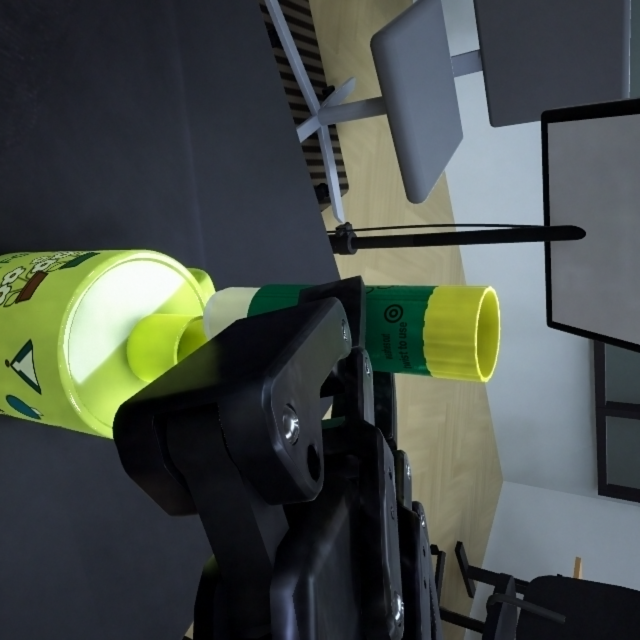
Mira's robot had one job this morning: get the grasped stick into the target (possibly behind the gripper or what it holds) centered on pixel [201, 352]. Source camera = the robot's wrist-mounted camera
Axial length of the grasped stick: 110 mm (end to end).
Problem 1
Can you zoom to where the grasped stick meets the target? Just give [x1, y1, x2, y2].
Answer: [60, 90, 420, 450]
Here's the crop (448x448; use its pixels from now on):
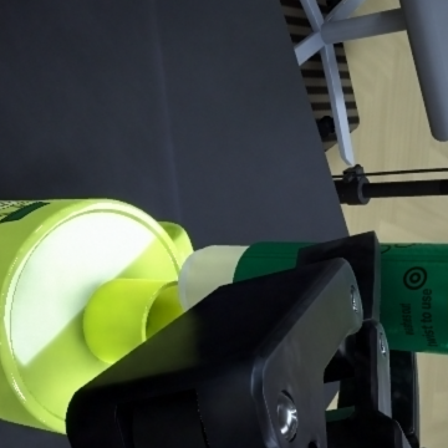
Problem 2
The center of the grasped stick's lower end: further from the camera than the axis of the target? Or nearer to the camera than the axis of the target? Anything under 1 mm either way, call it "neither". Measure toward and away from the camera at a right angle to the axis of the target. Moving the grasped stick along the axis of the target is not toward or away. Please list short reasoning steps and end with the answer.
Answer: Leading end at [202, 285], target at [176, 326]
Gap along the axis ≈ 5.5 mm
Pushed straight in, it lands at [190, 285]
Its miss has a component of 10.2 px further from the camera
Scale that way ≈ 2.09 px/mm
Offset = 10.2 / 2.09 = 4.9 mm
=> further
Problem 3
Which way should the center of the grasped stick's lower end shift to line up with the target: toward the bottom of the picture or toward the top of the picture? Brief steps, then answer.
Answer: Leading end at [202, 285], target at [176, 326]
Gap along the axis ≈ 5.5 mm
Pushed straight in, it lands at [190, 285]
Its miss has a component of 42.6 px toward the top of the picture
Scale that way ≈ 2.97 px/mm
Offset = 42.6 / 2.97 = 14.3 mm
=> down
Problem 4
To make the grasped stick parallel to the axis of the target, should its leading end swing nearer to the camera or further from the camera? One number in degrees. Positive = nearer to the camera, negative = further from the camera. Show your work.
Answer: Leading end at [202, 285]
50 mm back along its center line: [329, 292]
If it were straight, that would be at [329, 291]
The difference has a component of 0.3 px further from the camera
At about 1.75 px/mm, that's 0.3 / 1.75 = 0.2 mm
Its rear end leans asin(0.2 / 50) = 0° that way
=> 0
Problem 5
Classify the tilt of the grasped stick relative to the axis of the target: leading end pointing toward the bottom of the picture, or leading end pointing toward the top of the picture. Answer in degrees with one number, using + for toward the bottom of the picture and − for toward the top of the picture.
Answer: 0
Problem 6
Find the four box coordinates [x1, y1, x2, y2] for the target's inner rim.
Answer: [145, 285, 204, 368]
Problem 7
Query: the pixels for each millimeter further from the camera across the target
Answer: 2.1
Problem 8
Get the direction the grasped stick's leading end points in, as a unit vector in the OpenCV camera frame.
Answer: [-0.85, -0.04, 0.52]
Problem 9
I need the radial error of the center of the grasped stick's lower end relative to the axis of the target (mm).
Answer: 15.2
